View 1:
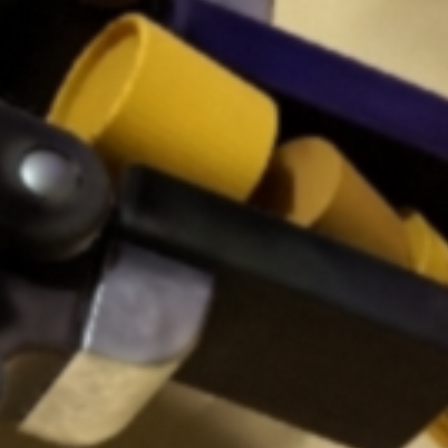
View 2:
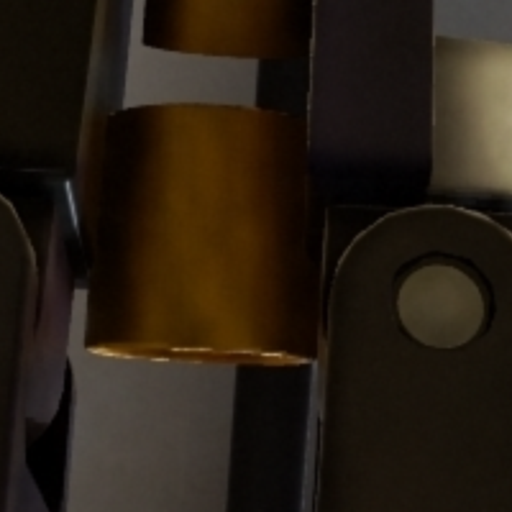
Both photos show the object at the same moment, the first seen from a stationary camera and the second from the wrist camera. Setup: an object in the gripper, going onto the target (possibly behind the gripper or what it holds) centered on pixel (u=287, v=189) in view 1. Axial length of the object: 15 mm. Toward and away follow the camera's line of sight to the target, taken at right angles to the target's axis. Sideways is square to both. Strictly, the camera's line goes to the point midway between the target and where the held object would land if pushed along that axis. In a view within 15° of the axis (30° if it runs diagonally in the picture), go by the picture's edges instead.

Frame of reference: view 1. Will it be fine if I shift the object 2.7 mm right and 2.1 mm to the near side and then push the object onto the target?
No. Tilt the object's tail end 13° right and 14° to the near side, pivoting on its leading end. Then make that move, and push it straight on.
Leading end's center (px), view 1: x=227, y=170
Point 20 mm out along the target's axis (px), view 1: x=163, y=61
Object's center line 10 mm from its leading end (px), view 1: x=140, y=116
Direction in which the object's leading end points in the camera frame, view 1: [0.78, 0.44, 0.44]
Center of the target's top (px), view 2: x=224, y=48
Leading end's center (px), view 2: x=213, y=124
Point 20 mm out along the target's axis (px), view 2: x=204, y=332
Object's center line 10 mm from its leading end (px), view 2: x=205, y=274
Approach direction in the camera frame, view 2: [0.07, -1.00, -0.03]
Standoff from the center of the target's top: 4.9 mm
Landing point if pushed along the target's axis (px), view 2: x=219, y=53
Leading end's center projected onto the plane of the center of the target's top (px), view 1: x=255, y=199
